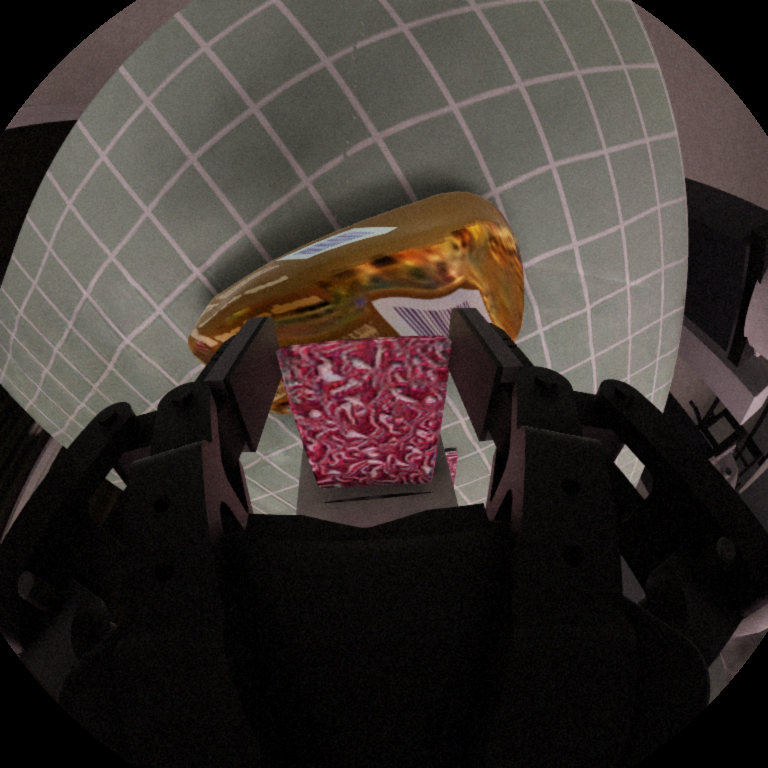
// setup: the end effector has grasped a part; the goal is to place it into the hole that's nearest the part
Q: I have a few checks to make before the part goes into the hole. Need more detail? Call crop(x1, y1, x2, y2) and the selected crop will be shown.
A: crop(210, 330, 480, 600)
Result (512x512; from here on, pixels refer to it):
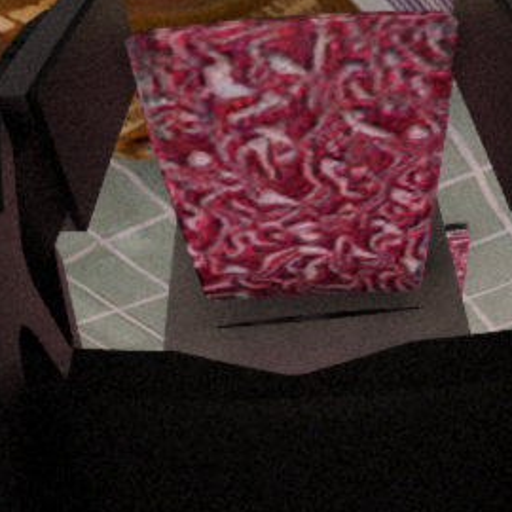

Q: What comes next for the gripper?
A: Tilt the part's rear end 3° left, pivoting on its leading end. Then slide it straight in.

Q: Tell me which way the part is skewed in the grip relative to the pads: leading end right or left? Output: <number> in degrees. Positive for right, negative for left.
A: 1

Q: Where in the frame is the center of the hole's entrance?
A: [317, 316]

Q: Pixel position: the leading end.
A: [313, 296]

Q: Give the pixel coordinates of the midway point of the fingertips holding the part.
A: [290, 23]

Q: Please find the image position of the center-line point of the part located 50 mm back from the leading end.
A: [302, 170]

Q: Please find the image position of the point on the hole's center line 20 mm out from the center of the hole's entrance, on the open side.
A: [309, 279]

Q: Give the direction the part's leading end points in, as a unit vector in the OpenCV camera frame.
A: [0.03, 0.75, 0.66]

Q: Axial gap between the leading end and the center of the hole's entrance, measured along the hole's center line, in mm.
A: 11 mm

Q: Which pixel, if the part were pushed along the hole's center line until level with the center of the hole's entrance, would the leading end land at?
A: [317, 316]

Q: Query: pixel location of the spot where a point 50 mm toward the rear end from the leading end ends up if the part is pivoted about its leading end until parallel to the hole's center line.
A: [289, 169]
